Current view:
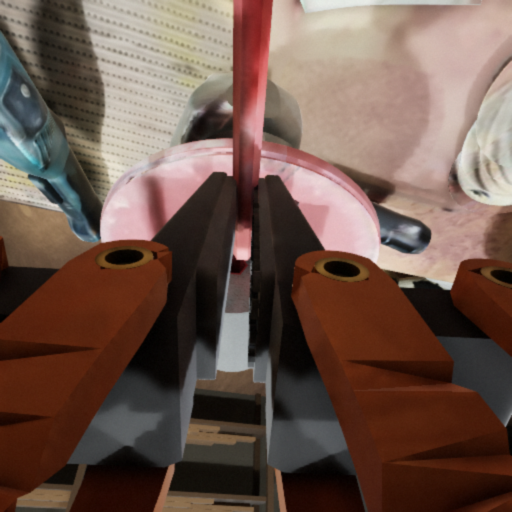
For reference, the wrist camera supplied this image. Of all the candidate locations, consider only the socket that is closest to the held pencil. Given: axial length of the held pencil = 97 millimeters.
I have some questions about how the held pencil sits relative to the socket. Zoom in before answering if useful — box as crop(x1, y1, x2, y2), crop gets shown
crop(180, 160, 310, 290)
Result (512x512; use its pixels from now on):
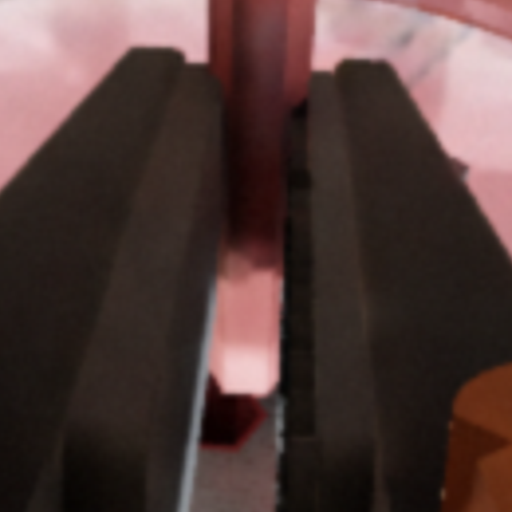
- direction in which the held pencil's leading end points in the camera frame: [-0.05, 0.61, 0.79]
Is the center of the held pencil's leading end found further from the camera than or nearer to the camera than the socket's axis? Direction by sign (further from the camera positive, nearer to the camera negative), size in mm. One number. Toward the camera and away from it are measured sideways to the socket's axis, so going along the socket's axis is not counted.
3.7
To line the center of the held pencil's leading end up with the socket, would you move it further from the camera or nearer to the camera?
nearer
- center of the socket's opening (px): (213, 411)
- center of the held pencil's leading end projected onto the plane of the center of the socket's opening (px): (246, 380)
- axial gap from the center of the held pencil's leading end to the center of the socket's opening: 2.3 mm
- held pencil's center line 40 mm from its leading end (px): (261, 9)
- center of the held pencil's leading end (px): (247, 365)
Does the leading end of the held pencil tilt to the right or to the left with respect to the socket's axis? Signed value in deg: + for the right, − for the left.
0
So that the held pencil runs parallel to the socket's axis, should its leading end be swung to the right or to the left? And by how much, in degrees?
0°
